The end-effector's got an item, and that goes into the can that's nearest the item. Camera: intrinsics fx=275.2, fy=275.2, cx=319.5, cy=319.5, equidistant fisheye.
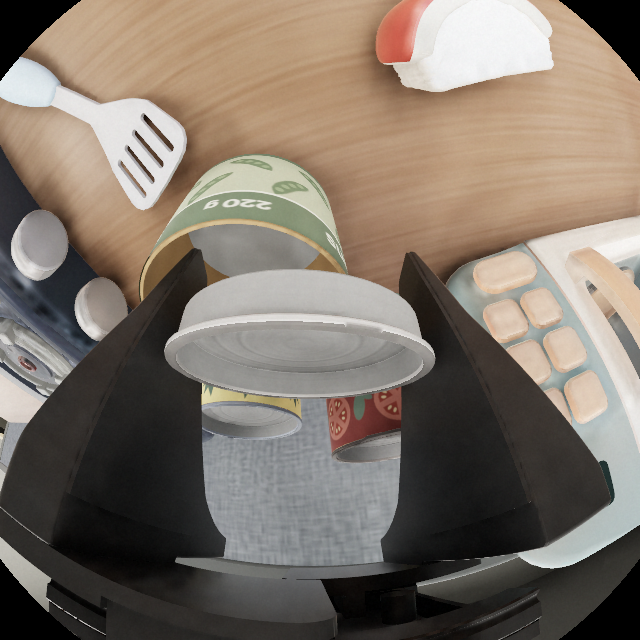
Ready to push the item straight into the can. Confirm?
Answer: Not yet. Swing the item's rear end 15° to the near side, pivoting on its leading end. Shift the item 15.6 mm left and 4.5 mm to the far side. Then push it straight in.
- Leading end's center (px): (299, 336)
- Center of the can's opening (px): (243, 317)
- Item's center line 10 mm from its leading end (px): (298, 374)
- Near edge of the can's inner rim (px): (240, 223)
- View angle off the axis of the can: 50°
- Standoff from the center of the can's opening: 9.4 mm
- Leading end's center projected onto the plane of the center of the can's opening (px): (298, 309)
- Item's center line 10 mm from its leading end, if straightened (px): (301, 370)
